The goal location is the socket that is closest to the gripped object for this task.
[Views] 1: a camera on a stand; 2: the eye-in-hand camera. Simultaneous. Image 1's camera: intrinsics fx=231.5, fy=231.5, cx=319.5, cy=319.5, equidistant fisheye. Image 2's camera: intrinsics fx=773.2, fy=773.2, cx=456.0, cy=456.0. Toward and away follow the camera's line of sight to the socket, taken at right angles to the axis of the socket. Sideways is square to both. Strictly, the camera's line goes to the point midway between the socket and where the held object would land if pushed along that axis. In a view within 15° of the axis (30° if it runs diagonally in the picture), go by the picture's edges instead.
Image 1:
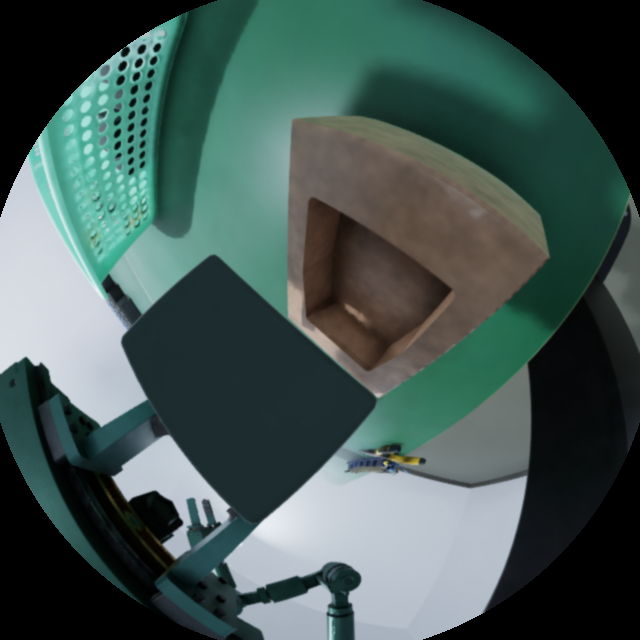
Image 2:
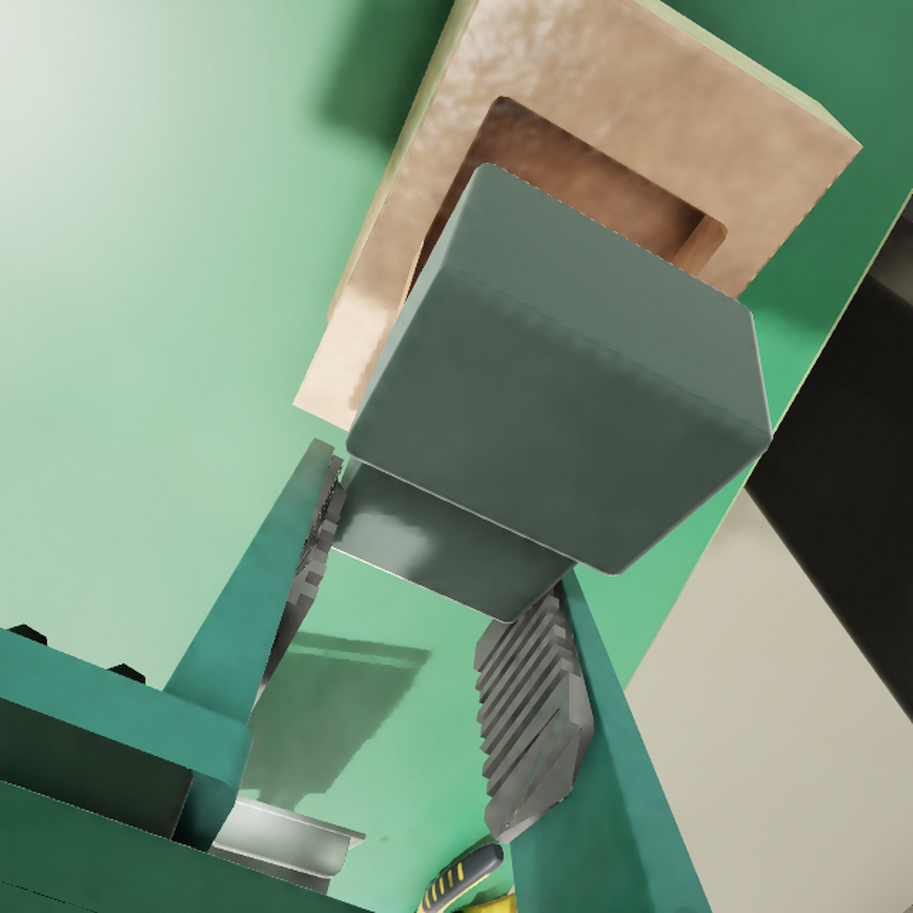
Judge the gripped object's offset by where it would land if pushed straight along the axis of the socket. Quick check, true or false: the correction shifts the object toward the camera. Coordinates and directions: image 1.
False
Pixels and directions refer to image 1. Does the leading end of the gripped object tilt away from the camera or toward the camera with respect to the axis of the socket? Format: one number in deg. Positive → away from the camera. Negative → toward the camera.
-6.9
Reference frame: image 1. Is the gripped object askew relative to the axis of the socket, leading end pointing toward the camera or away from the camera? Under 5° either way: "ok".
toward
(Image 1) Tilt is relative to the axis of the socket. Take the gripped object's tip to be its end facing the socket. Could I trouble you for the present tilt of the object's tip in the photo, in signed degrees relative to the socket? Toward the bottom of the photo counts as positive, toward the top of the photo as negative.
-2.9°
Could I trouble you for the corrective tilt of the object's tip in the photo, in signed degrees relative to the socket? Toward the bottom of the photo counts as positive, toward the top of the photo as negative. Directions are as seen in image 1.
+2.9°
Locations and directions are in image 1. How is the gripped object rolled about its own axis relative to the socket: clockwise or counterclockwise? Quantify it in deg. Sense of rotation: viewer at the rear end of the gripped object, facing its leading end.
0.1° clockwise
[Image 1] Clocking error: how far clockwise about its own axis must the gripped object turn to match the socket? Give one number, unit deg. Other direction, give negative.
-0.1
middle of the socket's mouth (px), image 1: (351, 306)
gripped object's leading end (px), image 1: (294, 358)
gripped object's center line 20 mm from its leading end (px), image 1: (246, 405)
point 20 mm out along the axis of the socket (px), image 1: (311, 342)
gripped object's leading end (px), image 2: (520, 377)
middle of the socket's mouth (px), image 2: (526, 307)
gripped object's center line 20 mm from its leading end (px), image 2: (504, 458)
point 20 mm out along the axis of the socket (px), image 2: (519, 357)
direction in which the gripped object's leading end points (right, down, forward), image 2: [0.18, -0.69, 0.71]
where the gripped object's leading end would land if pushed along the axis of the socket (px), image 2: (529, 305)
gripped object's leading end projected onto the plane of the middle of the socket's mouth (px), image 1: (352, 306)
